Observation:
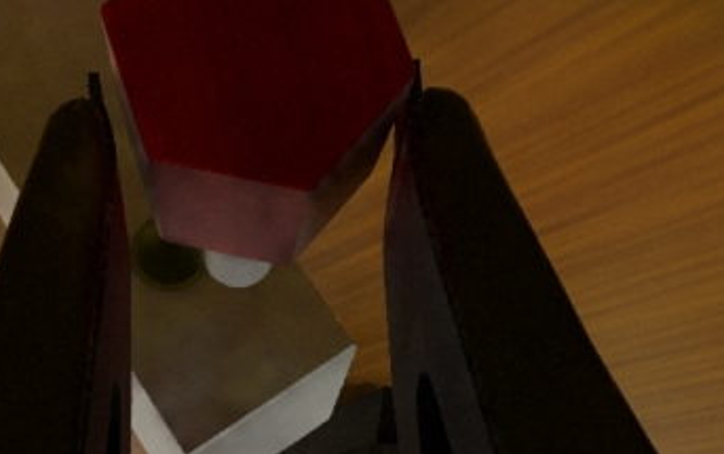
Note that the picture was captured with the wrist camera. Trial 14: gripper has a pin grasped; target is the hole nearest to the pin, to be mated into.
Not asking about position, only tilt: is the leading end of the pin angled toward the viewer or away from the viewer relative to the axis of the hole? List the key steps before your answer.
If it were straight, the pin would be seen about 19° from end-on
It's seen about 10° from end-on
Its tail end leans 19 - 10 = 9° toward the viewer, so its leading end points away from the viewer
So: Away
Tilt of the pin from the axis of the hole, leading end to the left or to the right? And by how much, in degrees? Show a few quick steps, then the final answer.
Leading end at [238, 254]
50 mm back along its center line: [247, 146]
If it were straight, that would be at [256, 62]
The difference has a component of 7.3 px to the left
At about 12.12 px/mm, that's 7.3 / 12.12 = 0.6 mm
Its tail end leans asin(0.6 / 50) = 1° that way, so its leading end points to the right
So: 1° right
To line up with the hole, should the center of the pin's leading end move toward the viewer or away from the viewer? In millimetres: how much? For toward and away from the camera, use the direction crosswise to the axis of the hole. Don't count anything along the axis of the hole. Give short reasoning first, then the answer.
Leading end at [238, 254], hole at [170, 252]
Gap along the axis ≈ 21.9 mm
Pushed straight in, it lands at [233, 309]
Its miss has a component of 56.0 px toward the viewer
Scale that way ≈ 7.56 px/mm
Offset = 56.0 / 7.56 = 7.4 mm
So: 7.4 mm away
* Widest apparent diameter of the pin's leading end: 70 px
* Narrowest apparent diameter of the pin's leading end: 70 px
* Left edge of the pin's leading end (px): [203, 253]
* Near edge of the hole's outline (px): [168, 284]
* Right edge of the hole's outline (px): [203, 252]
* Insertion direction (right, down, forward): [-0.04, 0.45, 0.89]
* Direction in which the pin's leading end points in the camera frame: [-0.03, 0.32, 0.95]
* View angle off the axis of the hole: 19°
